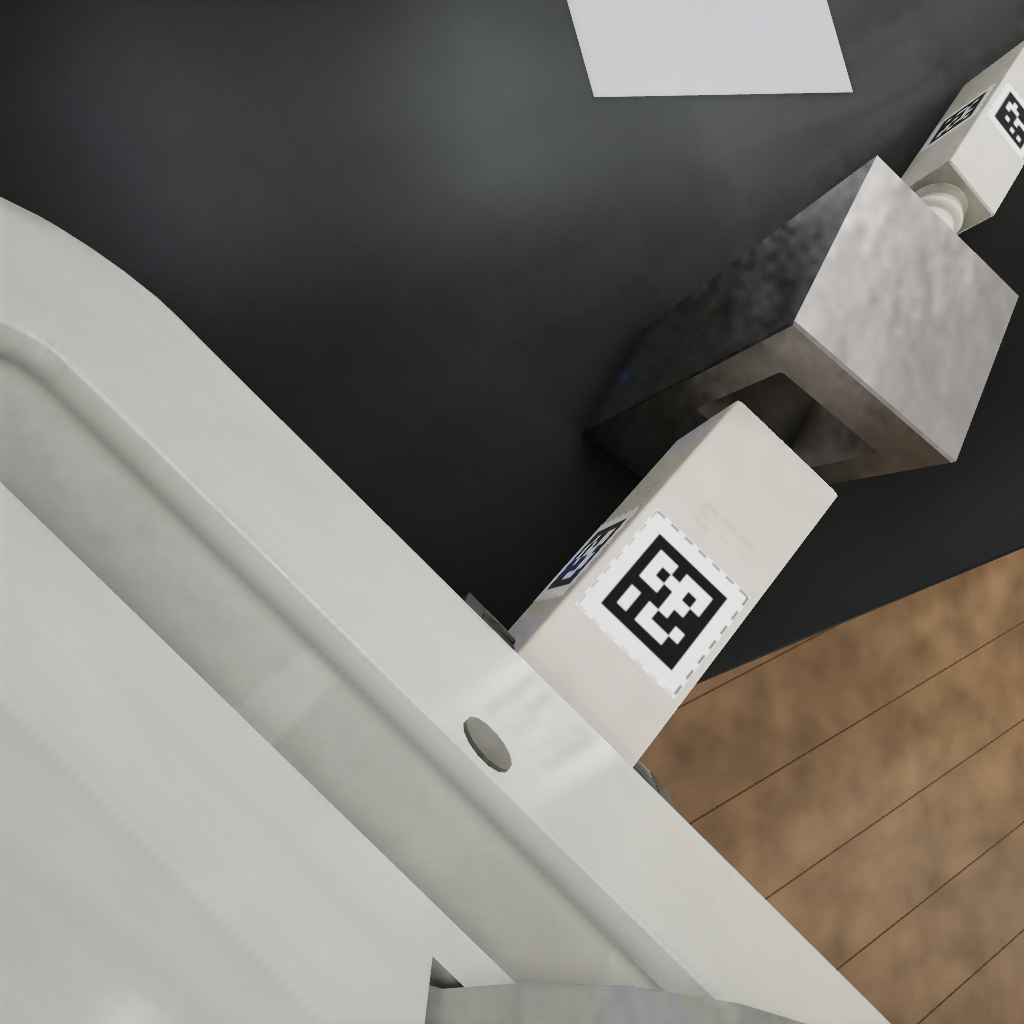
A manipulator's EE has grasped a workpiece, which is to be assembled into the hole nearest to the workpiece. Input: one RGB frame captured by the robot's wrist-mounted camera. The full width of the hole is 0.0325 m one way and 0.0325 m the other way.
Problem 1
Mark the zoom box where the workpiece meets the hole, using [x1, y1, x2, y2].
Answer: [390, 380, 960, 950]
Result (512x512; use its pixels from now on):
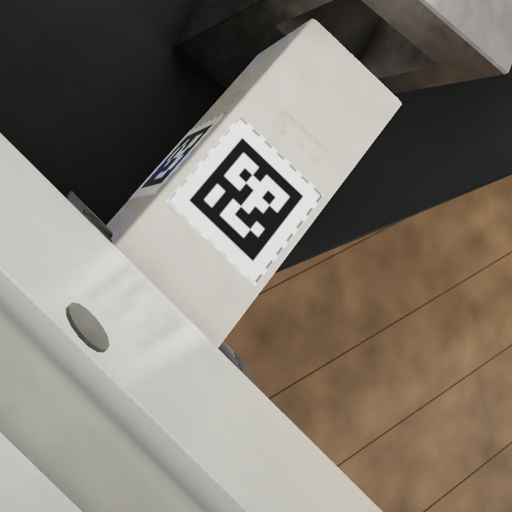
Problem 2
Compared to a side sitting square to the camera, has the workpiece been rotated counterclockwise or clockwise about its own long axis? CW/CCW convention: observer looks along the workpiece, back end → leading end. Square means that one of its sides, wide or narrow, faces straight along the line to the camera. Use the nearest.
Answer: Clockwise
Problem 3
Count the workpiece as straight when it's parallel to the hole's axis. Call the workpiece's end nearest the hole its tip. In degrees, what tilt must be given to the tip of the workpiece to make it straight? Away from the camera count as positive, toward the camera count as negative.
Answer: -5°
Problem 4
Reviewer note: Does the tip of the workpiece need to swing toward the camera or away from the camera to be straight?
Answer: The tip needs to swing 5° toward the camera.
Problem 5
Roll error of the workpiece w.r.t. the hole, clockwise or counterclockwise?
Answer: Counterclockwise
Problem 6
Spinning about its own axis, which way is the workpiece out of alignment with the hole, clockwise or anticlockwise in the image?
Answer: It's out anticlockwise.
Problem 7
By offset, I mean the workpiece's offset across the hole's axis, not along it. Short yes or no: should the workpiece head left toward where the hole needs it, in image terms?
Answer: No
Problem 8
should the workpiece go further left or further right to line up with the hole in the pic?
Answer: further right
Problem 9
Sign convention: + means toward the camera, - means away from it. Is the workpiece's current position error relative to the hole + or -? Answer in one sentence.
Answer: The error is +.
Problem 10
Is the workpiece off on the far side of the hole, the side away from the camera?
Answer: No
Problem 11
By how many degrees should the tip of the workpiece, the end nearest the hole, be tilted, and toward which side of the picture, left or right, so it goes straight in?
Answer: 11° to the left
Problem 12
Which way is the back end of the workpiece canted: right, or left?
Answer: It's canted left.
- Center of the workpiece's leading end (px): (323, 75)
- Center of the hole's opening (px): (350, 44)
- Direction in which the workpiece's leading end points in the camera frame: [0.67, -0.70, 0.27]
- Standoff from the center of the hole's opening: 14.0 mm
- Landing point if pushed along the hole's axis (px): (343, 36)
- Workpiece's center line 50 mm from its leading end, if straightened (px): (246, 234)
